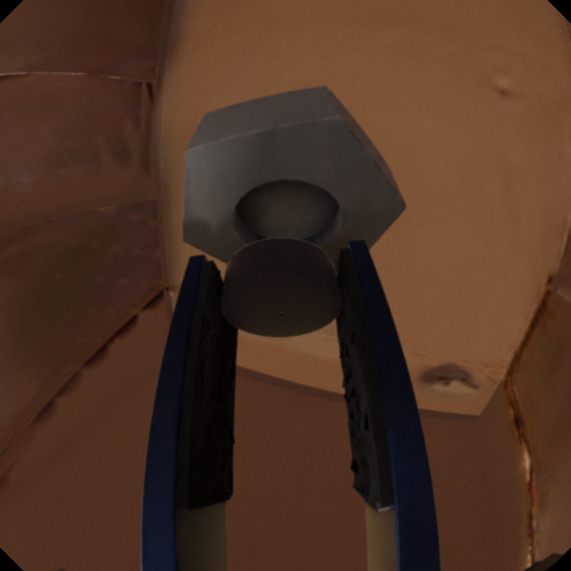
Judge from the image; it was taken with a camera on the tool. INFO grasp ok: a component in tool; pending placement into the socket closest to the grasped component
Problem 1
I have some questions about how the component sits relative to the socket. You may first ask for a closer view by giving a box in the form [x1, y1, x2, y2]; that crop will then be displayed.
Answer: [130, 120, 380, 370]
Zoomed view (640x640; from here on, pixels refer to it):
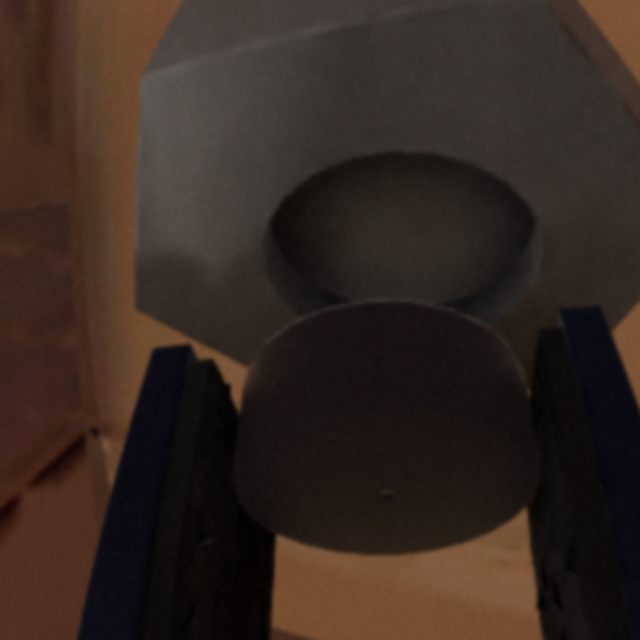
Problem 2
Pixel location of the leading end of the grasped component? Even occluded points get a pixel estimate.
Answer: (384, 398)
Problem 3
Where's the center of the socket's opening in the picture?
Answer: (403, 262)
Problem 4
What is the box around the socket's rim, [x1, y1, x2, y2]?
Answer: [261, 151, 543, 345]
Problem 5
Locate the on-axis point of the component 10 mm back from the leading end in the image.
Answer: (387, 486)
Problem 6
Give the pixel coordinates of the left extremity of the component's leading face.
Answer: (245, 401)
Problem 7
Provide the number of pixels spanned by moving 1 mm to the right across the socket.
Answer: 8.7
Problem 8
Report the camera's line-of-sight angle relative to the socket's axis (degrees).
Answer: 47°
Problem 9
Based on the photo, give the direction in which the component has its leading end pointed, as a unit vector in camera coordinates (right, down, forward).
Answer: [-0.03, -0.82, 0.57]
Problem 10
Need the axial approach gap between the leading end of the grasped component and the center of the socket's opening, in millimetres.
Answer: 18 mm
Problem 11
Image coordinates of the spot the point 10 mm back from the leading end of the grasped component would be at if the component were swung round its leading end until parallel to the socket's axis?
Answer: (384, 490)
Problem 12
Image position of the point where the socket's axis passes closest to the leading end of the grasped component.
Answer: (404, 399)
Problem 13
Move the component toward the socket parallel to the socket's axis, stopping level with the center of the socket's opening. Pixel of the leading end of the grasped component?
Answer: (386, 261)
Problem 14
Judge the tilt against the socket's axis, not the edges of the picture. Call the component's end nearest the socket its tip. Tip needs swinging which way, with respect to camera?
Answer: Toward the camera.
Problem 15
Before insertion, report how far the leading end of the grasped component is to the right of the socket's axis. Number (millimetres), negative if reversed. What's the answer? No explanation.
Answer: -2
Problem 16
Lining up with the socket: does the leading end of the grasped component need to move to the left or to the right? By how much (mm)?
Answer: right, 2 mm
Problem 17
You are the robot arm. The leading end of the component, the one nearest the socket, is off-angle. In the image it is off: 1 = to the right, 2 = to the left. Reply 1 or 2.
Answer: 2
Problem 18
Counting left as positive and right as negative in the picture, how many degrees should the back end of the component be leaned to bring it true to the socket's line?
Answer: 2°
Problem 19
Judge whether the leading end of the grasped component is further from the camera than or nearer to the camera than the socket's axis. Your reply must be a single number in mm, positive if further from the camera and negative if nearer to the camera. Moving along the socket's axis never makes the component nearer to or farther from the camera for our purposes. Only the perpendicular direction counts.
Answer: 0
